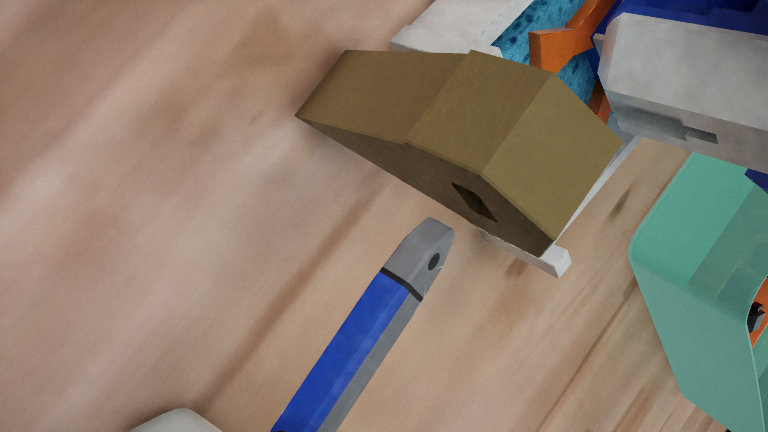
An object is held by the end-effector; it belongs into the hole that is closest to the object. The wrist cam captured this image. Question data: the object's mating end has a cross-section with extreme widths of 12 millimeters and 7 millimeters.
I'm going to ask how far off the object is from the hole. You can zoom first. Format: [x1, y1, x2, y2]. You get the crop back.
[230, 82, 580, 432]
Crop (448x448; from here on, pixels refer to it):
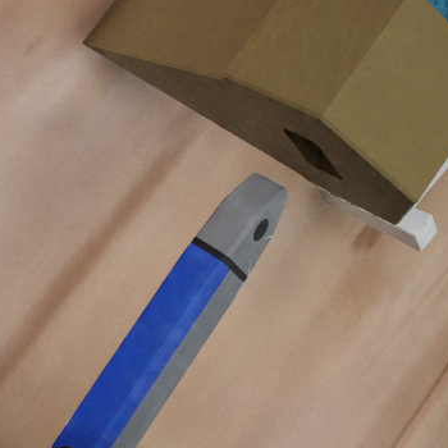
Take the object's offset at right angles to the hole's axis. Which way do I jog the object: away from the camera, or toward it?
toward
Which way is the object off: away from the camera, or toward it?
away
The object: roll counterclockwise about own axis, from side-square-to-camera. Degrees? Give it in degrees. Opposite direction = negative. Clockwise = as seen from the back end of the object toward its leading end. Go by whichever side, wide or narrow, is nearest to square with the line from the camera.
25
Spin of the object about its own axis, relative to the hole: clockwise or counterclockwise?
clockwise
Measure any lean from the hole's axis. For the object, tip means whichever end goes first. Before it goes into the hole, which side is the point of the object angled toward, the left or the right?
It's angled toward the left.
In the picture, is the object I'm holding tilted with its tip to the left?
Yes
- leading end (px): (272, 181)
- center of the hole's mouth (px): (312, 154)
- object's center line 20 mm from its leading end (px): (203, 284)
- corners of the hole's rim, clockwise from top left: (279, 125), (315, 142), (345, 181), (310, 164)
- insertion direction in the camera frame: [0.59, -0.80, 0.13]
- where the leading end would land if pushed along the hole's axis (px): (297, 147)
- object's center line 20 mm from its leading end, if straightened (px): (200, 281)
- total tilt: 2 degrees
